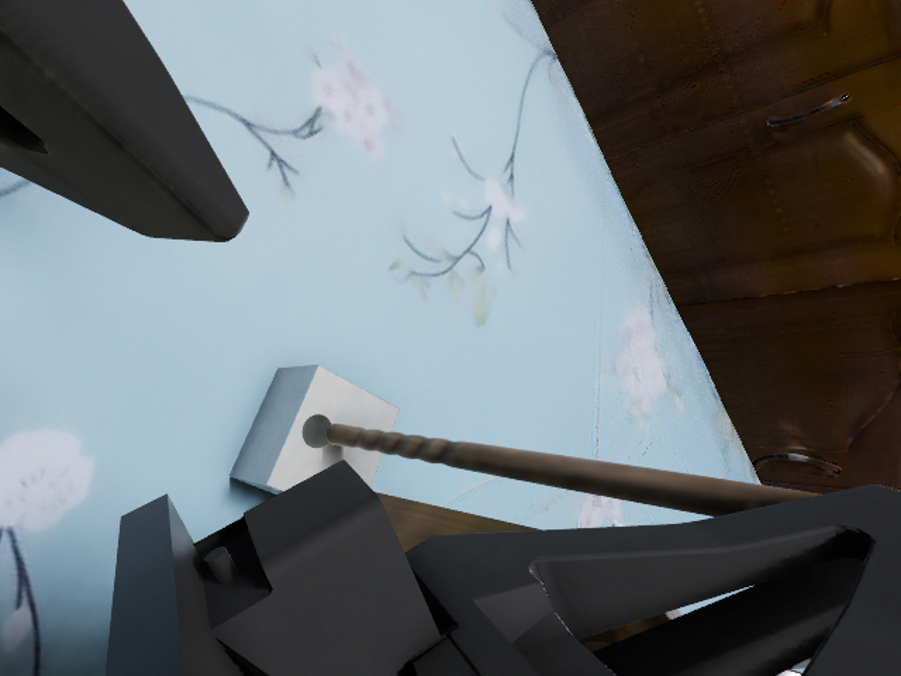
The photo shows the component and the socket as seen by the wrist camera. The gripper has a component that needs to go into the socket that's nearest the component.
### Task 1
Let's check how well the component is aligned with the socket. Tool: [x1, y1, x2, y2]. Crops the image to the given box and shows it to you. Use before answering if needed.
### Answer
[240, 350, 390, 500]
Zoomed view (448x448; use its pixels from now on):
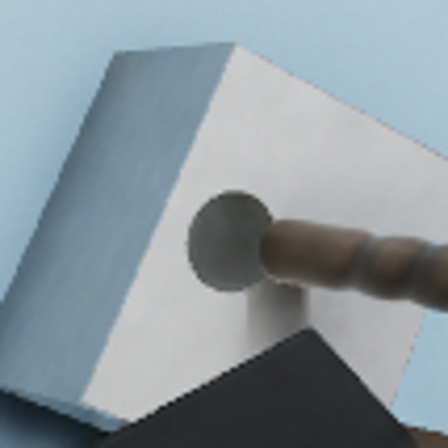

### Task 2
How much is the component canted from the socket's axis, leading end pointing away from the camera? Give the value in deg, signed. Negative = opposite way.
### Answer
-3

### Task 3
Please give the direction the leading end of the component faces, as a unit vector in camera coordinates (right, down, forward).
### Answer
[-0.66, 0.03, 0.75]

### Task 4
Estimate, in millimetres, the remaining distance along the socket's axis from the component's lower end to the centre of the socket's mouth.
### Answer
1.5 mm

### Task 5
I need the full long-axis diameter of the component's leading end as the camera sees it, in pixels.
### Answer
65

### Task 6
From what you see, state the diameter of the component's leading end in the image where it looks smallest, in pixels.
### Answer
54

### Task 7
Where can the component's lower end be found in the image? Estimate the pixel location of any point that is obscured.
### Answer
(282, 249)

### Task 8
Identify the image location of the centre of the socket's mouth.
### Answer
(232, 242)

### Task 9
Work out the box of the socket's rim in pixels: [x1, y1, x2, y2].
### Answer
[186, 190, 277, 293]

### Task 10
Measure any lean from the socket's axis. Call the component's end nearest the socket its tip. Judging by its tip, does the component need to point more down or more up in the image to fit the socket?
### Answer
down

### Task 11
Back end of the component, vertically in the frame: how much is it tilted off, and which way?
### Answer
2°, down

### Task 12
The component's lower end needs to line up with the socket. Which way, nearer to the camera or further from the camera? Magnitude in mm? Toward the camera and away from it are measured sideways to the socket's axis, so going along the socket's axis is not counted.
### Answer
6.1 mm nearer

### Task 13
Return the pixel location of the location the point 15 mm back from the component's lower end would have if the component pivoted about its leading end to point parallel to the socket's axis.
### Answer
(345, 254)

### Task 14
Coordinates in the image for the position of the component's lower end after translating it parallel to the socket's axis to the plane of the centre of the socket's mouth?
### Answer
(276, 248)

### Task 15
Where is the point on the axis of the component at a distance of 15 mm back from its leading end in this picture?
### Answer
(350, 260)

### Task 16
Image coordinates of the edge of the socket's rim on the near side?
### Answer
(186, 238)
